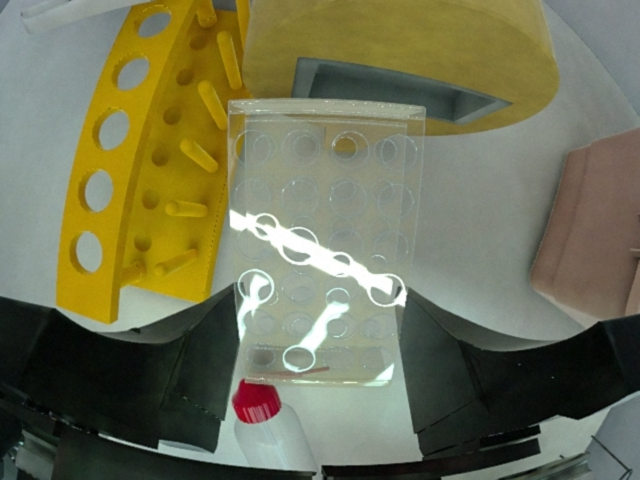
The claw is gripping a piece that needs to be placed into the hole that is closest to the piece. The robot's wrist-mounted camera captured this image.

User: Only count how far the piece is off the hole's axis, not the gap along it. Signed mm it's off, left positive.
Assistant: 30.5 mm
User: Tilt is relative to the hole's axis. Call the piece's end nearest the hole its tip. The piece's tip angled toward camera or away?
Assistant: toward
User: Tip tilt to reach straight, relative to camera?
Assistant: 14° away from the camera.
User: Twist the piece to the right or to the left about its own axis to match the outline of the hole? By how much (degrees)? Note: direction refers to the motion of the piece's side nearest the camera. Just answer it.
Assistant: 9 degrees right
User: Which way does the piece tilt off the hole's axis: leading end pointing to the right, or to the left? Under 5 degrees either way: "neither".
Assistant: neither
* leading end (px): (326,104)
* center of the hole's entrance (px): (401,95)
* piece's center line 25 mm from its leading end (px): (324,163)
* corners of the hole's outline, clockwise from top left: (318,63), (496,101), (454,121), (307,98)
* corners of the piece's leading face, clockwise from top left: (227,99), (426,106), (404,113), (248,108)
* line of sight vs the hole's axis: 67 degrees
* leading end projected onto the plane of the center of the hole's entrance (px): (327,91)
